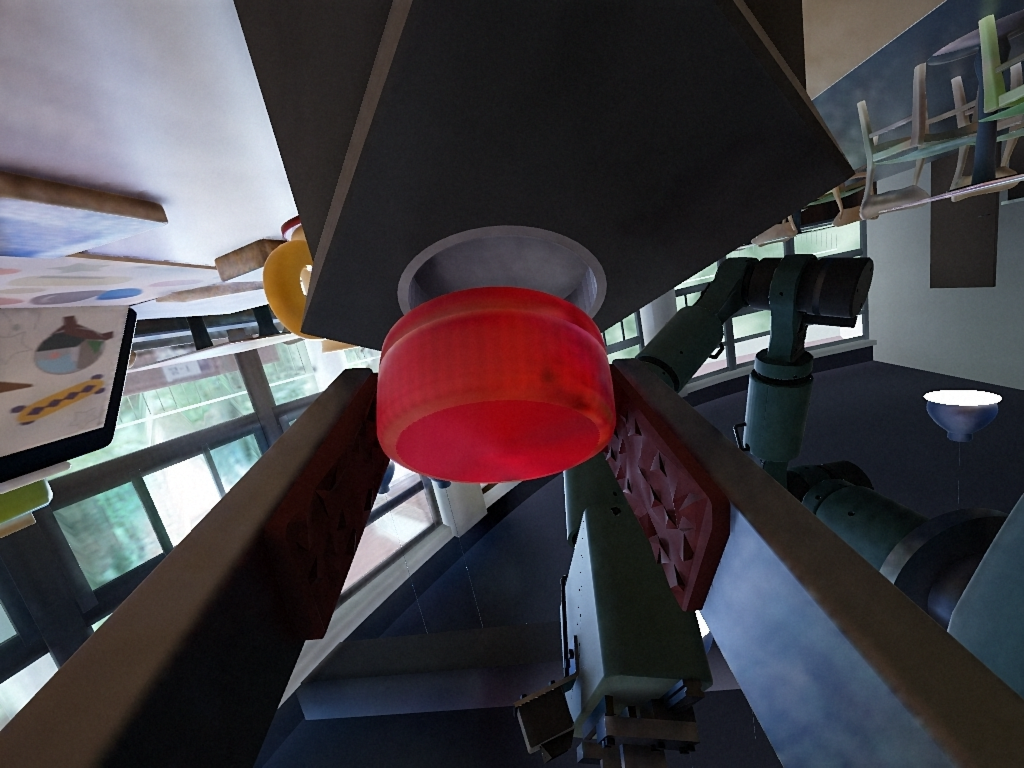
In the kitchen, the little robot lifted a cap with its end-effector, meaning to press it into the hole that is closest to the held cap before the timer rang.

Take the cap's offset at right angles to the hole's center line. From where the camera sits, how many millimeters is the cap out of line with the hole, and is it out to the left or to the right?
2 mm, to the left
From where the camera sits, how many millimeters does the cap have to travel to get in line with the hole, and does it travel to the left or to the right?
2 mm, to the right
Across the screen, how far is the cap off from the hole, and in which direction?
2 mm to the left
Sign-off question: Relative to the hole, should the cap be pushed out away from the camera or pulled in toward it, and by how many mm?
Out away from the camera, 8 mm
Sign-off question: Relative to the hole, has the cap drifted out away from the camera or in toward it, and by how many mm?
In toward the camera, 8 mm
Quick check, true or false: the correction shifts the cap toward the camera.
False
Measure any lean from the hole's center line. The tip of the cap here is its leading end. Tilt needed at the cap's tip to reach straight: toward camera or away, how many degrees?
Toward, 8°
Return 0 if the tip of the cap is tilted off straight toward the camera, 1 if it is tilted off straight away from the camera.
1
